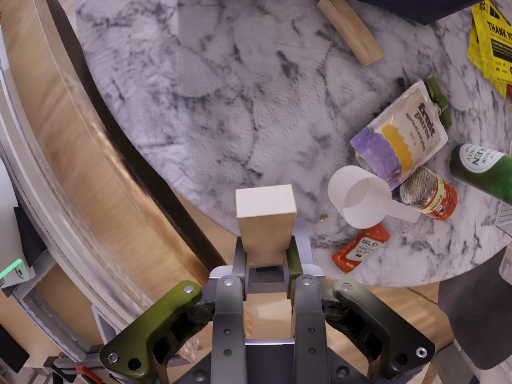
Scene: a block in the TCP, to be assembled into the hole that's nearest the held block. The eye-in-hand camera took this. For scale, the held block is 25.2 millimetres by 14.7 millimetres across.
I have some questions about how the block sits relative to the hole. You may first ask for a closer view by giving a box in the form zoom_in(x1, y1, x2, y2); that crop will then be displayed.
zoom_in(170, 110, 360, 300)
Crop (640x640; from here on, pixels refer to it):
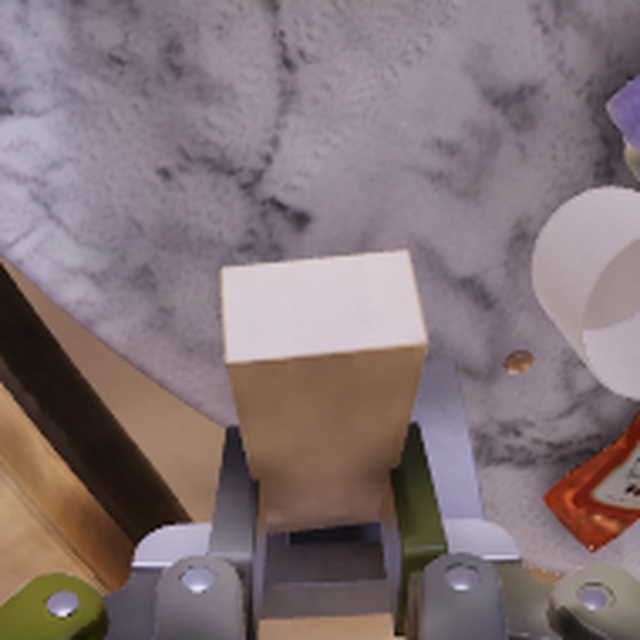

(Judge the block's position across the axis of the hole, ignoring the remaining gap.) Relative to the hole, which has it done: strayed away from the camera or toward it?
away

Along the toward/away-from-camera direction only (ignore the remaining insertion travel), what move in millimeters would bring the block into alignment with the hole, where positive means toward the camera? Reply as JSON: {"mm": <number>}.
{"mm": 2}

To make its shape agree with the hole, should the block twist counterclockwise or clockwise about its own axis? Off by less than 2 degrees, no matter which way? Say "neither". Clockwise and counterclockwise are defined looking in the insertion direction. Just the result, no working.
Clockwise

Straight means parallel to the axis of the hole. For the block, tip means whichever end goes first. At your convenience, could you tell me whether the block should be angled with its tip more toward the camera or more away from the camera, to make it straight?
Toward

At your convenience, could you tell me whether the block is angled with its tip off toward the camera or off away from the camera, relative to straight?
Away

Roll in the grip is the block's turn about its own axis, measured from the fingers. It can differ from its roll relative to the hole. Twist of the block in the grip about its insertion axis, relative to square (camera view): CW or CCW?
CCW

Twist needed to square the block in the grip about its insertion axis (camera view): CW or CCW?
CW
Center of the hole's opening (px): (346, 510)
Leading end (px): (321, 495)
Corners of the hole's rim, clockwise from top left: (285, 482), (404, 476), (411, 538), (286, 545)
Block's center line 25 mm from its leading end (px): (321, 452)
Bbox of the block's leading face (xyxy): [259, 457, 385, 534]
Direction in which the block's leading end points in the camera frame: [0.04, 0.57, 0.82]
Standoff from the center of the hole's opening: 3 mm
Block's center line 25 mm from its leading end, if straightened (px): (319, 427)
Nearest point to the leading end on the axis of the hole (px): (347, 503)
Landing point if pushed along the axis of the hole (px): (321, 503)
